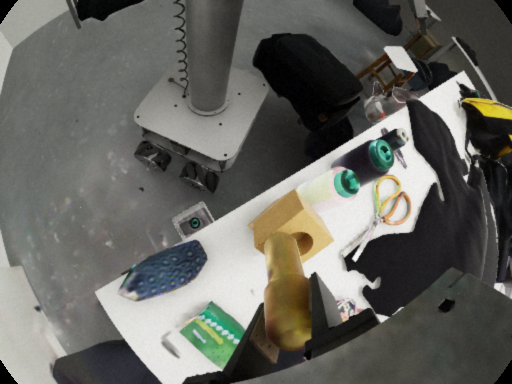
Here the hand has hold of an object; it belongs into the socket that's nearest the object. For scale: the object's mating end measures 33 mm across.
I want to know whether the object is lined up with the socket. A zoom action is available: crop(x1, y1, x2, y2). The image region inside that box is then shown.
crop(160, 160, 360, 360)
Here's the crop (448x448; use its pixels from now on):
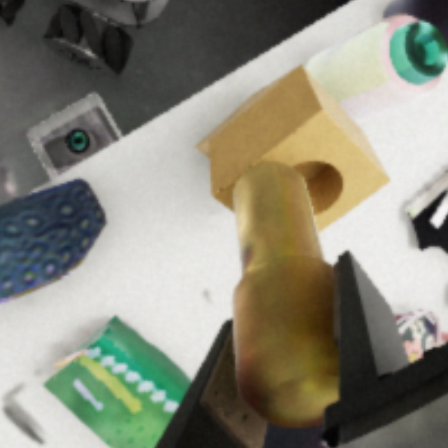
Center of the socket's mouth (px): (308, 190)
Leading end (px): (269, 192)
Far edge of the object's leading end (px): (277, 220)
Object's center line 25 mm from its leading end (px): (274, 222)
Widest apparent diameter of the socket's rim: 73 px
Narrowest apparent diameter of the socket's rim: 54 px
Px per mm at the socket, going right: 2.1
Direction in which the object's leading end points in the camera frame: [0.02, -0.25, 0.97]
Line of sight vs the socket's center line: 41°
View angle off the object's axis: 30°
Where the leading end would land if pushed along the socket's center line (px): (268, 184)

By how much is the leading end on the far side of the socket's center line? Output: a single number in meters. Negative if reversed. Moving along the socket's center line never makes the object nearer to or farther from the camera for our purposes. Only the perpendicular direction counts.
-0.0098

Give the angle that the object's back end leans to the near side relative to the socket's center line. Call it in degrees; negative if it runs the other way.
11

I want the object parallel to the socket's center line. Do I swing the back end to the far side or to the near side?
Far side

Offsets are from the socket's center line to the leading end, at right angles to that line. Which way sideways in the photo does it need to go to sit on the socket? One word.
right

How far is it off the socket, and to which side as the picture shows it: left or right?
17.4 mm to the left
